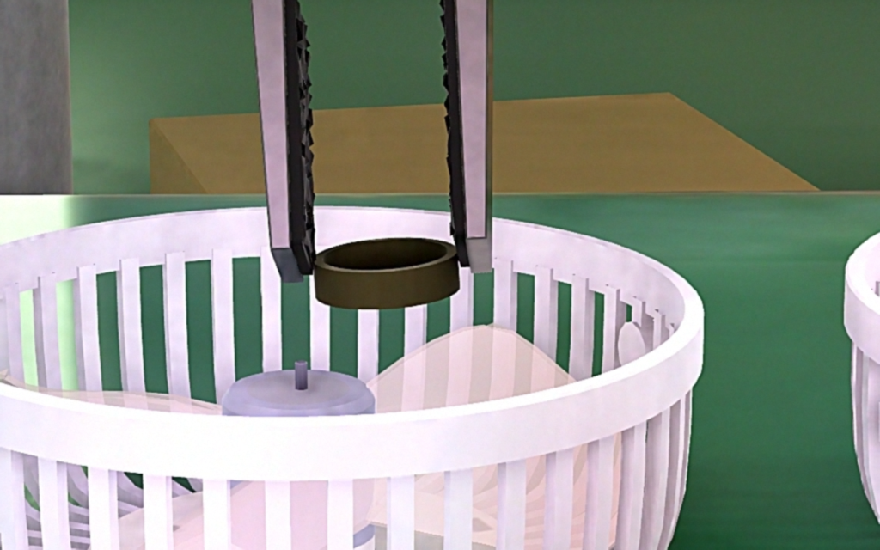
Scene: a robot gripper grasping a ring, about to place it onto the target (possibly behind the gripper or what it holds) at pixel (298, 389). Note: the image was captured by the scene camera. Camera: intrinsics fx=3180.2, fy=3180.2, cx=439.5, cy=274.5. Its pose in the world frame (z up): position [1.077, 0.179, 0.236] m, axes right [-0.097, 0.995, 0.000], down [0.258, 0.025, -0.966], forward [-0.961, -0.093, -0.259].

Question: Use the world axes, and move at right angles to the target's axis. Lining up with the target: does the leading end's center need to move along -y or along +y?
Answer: -y
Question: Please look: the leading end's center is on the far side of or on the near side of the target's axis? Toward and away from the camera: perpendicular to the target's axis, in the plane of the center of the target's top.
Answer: near side
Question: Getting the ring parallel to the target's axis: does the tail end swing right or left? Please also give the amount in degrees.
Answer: right, 4 deg
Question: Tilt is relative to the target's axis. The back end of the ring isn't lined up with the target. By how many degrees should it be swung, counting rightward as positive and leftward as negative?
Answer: +4°
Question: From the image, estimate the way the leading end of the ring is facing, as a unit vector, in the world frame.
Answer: [0.02, 0.07, -1.00]
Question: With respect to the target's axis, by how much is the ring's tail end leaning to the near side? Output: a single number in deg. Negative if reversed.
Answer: -1
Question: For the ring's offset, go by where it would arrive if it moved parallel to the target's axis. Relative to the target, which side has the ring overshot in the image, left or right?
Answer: Right
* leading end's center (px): [387, 291]
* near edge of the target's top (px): [297, 411]
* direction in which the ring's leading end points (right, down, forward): [0.06, 0.97, 0.24]
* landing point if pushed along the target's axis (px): [388, 391]
